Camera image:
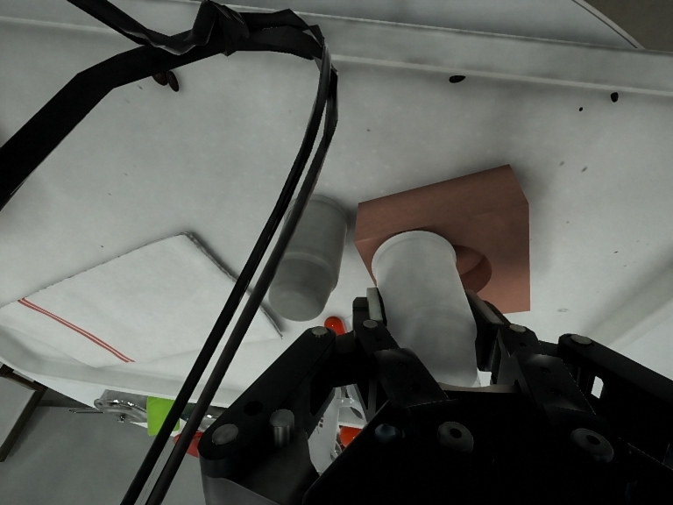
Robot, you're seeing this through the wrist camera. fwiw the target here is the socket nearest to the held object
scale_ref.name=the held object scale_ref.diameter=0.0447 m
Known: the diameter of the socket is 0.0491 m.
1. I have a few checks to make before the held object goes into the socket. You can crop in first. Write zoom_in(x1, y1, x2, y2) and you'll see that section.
zoom_in(200, 160, 520, 480)
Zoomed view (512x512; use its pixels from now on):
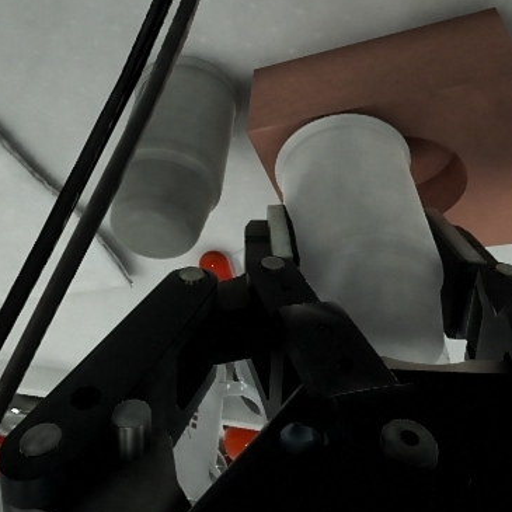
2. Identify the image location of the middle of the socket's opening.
(393, 186)
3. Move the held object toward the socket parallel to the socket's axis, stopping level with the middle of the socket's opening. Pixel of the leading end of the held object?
(340, 157)
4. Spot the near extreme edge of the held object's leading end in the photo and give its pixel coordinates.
(332, 113)
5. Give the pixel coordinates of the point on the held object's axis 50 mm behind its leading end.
(366, 286)
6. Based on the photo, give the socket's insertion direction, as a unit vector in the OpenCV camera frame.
[0.12, -0.70, 0.70]
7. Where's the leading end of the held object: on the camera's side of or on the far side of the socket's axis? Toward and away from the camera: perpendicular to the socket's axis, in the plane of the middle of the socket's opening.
camera's side
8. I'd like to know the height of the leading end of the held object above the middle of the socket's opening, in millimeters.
4 mm
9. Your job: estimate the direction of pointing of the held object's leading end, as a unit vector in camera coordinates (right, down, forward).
[0.05, -0.62, 0.79]
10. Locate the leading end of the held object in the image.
(340, 165)
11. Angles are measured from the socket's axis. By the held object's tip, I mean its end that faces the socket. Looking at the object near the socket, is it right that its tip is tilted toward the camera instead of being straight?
No
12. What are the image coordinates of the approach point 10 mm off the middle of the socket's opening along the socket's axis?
(396, 207)
